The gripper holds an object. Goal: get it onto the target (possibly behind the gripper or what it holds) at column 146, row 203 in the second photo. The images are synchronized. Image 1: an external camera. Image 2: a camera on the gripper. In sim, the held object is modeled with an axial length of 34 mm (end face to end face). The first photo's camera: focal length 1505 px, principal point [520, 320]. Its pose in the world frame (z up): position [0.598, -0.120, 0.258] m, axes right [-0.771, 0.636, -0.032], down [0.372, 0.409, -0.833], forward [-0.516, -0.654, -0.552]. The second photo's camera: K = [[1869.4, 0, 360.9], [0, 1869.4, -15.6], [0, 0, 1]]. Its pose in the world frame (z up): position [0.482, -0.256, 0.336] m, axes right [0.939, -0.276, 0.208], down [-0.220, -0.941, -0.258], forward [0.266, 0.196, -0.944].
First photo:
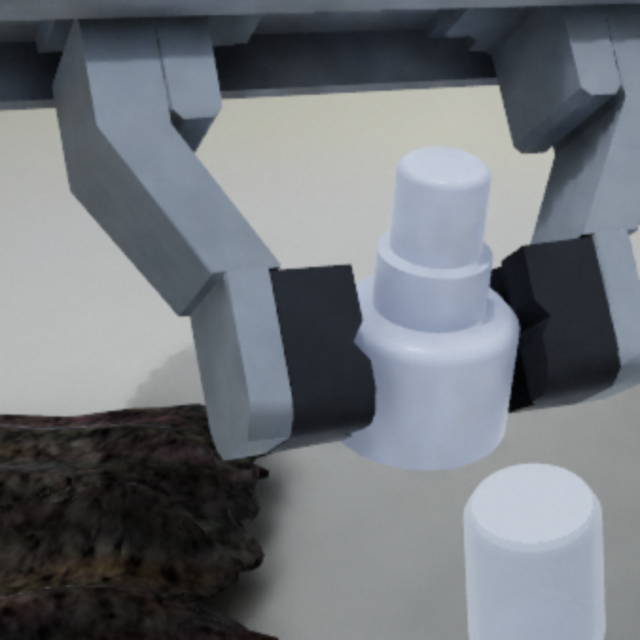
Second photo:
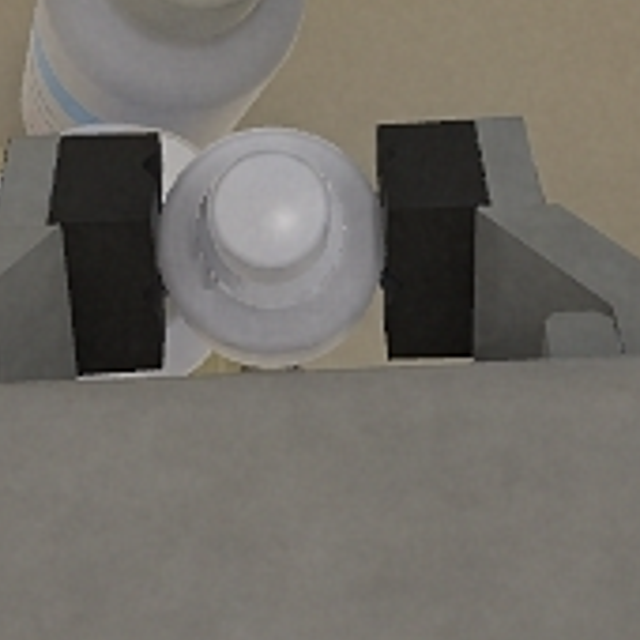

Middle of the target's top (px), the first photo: [532, 501]
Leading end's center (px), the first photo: [416, 417]
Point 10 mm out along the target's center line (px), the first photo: [529, 438]
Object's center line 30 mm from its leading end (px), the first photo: [441, 195]
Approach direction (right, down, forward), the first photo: [0.03, 0.83, 0.55]
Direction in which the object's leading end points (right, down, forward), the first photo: [-0.13, 0.86, 0.50]
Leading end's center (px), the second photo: [273, 259]
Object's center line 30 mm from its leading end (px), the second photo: [270, 214]
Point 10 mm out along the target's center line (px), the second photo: [155, 189]
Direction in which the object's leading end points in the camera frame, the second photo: [-0.04, 0.27, 0.96]
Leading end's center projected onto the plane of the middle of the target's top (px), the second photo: [254, 272]
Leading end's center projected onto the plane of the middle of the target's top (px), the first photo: [423, 494]
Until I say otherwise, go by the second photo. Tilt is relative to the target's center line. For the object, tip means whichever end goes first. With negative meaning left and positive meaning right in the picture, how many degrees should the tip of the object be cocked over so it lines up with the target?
-9.9°
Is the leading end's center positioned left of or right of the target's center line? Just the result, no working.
Right
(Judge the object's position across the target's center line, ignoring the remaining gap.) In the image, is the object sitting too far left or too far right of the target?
Right
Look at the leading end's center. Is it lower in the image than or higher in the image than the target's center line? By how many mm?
Lower, 7 mm
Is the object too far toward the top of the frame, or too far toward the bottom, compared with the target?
Too far toward the bottom
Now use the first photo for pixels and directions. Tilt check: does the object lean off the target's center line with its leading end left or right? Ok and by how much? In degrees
Left, 9.4 degrees
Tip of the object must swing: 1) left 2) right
2
